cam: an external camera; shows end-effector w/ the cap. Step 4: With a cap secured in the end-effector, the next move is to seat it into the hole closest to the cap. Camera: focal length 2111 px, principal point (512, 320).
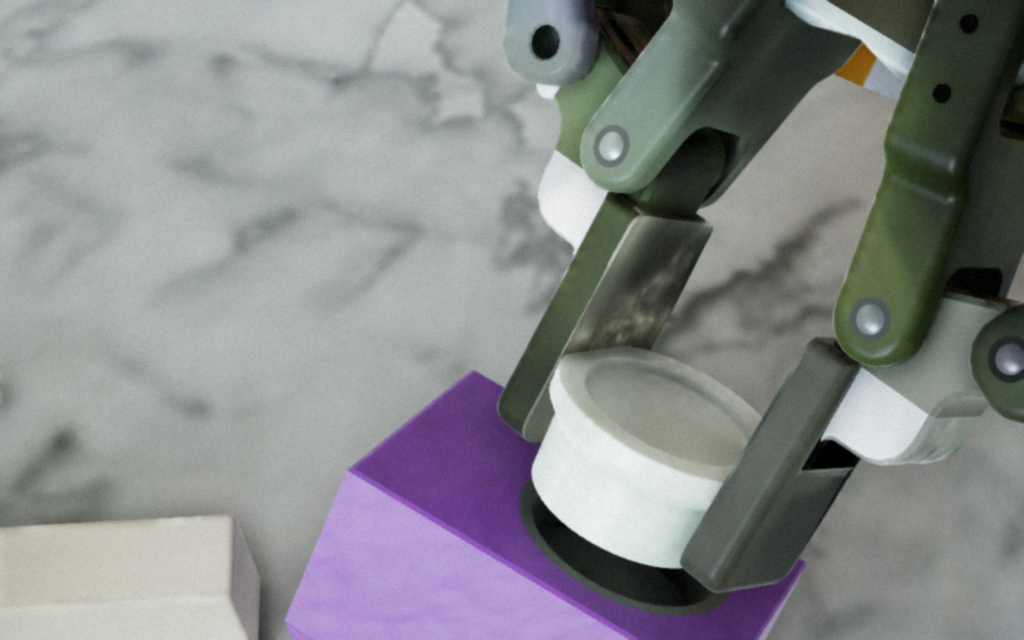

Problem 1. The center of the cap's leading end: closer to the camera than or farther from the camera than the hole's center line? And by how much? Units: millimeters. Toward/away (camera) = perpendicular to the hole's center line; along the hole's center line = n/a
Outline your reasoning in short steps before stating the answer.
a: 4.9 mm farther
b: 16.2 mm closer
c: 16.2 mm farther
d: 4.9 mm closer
Leading end at (624, 506), hole at (626, 538)
Gap along the axis ≈ 7.5 mm
Pushed straight in, it lands at (604, 546)
Its miss has a component of 17.1 px closer to the camera
Scale that way ≈ 3.5 px/mm
Offset = 17.1 / 3.5 = 4.9 mm
Final answer: d
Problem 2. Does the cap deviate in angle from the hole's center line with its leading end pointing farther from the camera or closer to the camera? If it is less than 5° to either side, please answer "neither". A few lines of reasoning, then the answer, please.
Leading end at (624, 506)
10 mm back along its center line: (651, 449)
If it were straight, that would be at (651, 450)
The difference has a component of 1.2 px farther from the camera
At about 3.31 px/mm, that's 1.2 / 3.31 = 0.4 mm
Its back end leans asin(0.4 / 10) = 2° that way, so its leading end points closer to the camera
Final answer: neither
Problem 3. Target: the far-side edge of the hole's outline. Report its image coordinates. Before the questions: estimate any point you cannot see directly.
(647, 494)
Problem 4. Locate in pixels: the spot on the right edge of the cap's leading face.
(715, 551)
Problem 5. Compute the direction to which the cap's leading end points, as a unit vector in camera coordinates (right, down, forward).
[-0.37, 0.84, 0.41]
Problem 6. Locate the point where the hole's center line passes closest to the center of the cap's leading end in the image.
(646, 498)
